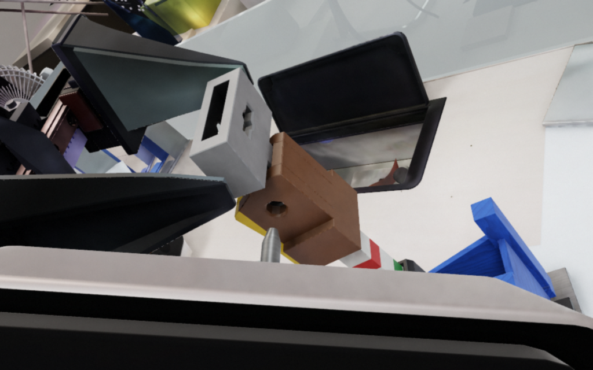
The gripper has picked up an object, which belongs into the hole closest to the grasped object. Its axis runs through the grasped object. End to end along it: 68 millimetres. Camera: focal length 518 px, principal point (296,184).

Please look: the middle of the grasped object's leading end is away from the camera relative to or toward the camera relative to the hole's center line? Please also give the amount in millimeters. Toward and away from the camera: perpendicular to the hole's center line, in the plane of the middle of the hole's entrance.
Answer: away, 0.1 mm
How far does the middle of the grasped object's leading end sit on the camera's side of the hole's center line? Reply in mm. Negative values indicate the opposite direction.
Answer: -0.1
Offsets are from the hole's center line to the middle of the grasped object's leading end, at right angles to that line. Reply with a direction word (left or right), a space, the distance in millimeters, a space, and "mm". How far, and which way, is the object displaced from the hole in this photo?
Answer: left 0.7 mm
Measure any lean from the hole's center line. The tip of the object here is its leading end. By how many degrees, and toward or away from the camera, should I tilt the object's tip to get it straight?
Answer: 11 degrees, away from the camera.
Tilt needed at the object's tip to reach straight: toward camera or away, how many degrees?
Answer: Away, 11°
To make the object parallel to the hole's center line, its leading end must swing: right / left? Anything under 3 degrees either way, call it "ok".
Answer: ok
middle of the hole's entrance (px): (276,209)
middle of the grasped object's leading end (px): (272,229)
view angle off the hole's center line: 49 degrees
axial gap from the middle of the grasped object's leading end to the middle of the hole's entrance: 10.1 mm
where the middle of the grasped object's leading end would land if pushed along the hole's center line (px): (274,209)
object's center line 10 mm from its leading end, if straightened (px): (271,251)
